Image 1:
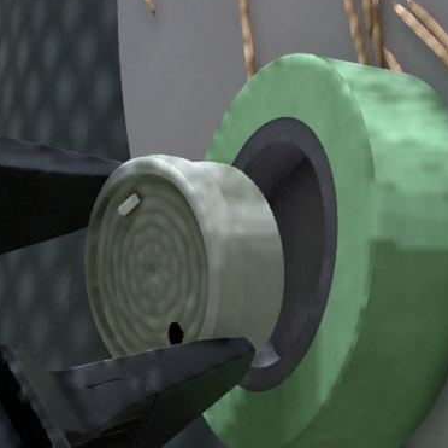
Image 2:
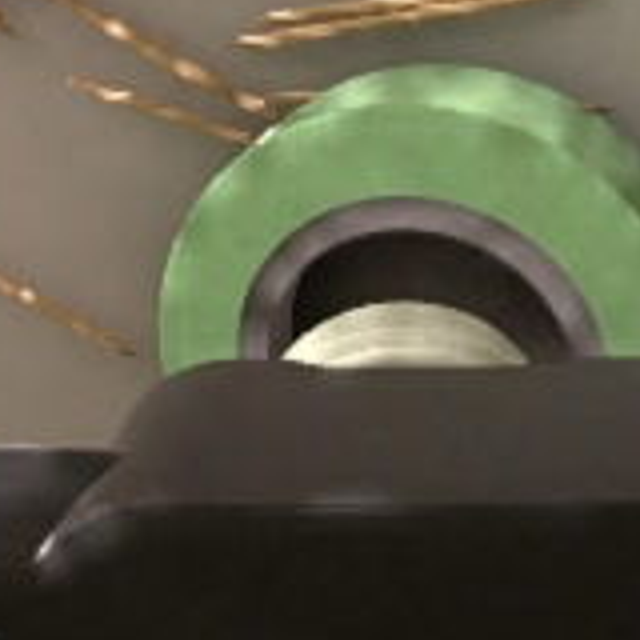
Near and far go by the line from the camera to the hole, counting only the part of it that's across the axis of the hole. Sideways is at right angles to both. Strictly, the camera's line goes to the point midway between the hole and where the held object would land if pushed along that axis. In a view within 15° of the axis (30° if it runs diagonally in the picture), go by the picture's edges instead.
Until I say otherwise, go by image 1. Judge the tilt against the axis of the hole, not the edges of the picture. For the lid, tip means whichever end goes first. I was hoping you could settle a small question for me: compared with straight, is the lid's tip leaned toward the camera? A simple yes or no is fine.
No

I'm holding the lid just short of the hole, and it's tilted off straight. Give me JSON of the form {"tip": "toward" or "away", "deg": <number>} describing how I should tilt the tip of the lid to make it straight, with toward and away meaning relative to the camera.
{"tip": "toward", "deg": 12}

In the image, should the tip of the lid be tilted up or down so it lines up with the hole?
down

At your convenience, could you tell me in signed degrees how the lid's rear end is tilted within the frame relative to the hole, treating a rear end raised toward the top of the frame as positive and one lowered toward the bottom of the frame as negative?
-10°

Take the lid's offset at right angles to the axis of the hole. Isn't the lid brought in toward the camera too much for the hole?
No

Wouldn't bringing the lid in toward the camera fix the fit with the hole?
Yes

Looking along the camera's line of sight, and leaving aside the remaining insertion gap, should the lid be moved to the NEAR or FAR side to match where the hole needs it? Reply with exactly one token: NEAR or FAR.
NEAR

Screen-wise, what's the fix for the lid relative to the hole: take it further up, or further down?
Take it further up on the screen.
